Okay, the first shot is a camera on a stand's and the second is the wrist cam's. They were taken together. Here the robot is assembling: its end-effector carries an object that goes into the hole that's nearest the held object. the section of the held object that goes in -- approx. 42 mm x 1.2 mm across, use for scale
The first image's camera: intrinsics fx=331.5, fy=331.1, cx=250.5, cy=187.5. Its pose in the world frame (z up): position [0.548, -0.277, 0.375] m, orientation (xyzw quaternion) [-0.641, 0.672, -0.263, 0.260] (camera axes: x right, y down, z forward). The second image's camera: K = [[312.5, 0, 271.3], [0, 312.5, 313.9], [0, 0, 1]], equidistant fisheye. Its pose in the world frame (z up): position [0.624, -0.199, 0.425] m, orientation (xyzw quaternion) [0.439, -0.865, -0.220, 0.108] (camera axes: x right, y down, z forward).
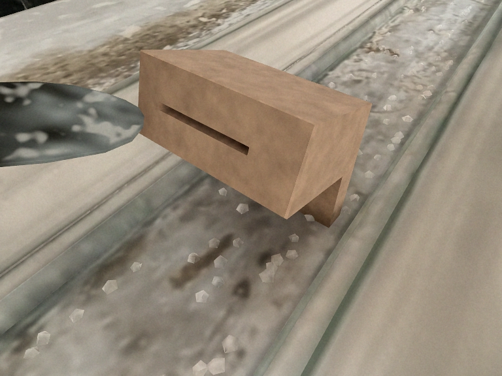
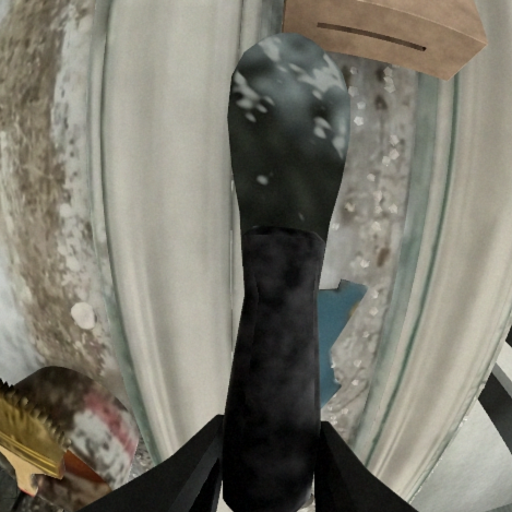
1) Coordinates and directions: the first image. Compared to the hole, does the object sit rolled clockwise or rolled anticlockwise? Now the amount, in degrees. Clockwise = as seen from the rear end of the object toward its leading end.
11° clockwise
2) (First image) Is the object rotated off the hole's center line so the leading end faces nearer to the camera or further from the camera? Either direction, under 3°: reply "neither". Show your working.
Leading end at (138, 108)
30 mm back along its center line: (61, 115)
If it were straight, that would be at (61, 120)
The difference has a component of 1.0 px nearer to the camera
At about 1.44 px/mm, that's 1.0 / 1.44 = 0.7 mm
Its rear end leans asin(0.7 / 30) = 1° that way, so its leading end points further from the camera
So: neither
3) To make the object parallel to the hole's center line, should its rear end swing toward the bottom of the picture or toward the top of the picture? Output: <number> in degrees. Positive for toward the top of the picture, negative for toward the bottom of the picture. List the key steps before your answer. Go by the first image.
Leading end at (138, 108)
30 mm back along its center line: (61, 115)
If it were straight, that would be at (61, 120)
The difference has a component of 5.3 px toward the top of the picture
At about 3.26 px/mm, that's 5.3 / 3.26 = 1.6 mm
Its rear end leans asin(1.6 / 30) = 3° that way, so its leading end points toward the bottom of the picture
So: -3
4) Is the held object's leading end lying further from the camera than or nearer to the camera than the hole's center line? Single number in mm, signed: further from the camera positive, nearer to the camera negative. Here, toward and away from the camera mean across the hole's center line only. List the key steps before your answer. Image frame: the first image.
The first image: leading end at (138, 108), hole at (200, 126)
The second image: leading end at (296, 33), hole at (373, 35)
Let g be the gap along the axis, d the offset away from the first image's camera, and s the offset downward in the first image
s ≈ -10.7 mm
In the first image it looks 21.3 mm out along the axis: 0.71 g + 0.7 d + 0.04 s = 21.3
In the second image it looks -28.7 mm across the axis (right is positive): -0.99 d + 0.13 s = -28.7
Solving: g = 3.4 mm, d = 27.6 mm
So: 27.6
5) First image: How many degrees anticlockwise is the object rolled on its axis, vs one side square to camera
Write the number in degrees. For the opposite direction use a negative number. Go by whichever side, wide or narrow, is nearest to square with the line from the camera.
-34
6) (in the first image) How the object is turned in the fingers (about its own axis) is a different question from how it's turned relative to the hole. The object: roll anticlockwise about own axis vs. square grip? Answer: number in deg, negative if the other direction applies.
-15
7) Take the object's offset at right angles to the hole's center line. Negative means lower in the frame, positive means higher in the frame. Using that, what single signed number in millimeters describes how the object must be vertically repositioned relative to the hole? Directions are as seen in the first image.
-10.7 mm
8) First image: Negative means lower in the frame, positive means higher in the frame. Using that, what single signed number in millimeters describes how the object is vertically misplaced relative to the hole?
+10.7 mm
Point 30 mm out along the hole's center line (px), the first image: (128, 144)
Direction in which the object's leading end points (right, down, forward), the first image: [0.57, -0.26, 0.78]
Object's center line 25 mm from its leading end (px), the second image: (293, 79)
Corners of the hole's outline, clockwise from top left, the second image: (317, 22), (427, 47), (423, 51), (316, 27)
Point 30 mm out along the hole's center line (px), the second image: (378, 93)
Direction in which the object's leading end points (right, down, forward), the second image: [0.07, -0.99, -0.09]
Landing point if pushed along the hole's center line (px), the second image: (296, 27)
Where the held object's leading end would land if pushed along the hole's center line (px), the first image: (145, 107)
